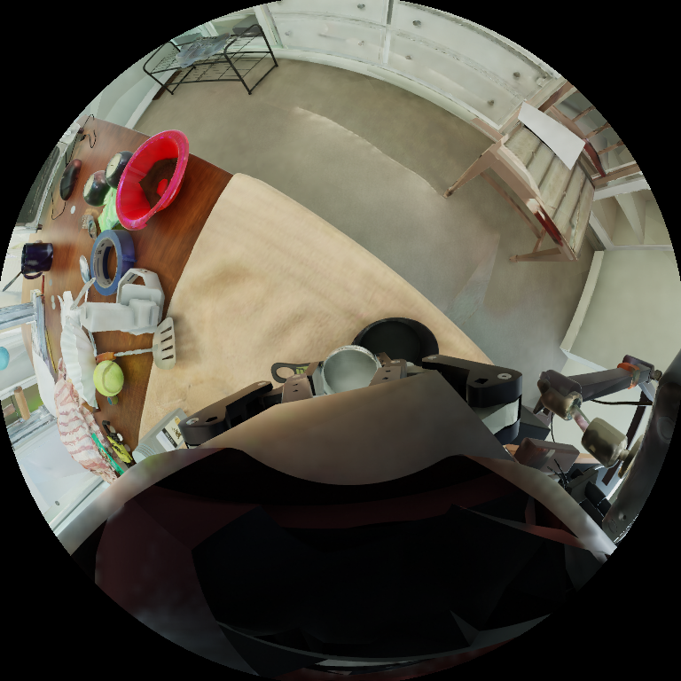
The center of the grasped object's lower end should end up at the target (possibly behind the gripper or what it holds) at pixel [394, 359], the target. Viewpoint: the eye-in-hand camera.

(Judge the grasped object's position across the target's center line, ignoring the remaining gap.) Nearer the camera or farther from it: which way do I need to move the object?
Farther from it.

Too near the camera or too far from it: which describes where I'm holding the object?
Too near the camera.

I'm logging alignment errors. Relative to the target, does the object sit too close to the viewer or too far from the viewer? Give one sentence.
It sits too close to the viewer.

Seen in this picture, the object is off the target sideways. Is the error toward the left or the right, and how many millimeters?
Toward the left, 37.0 mm

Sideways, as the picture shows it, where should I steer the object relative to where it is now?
Further right

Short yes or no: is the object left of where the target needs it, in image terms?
Yes
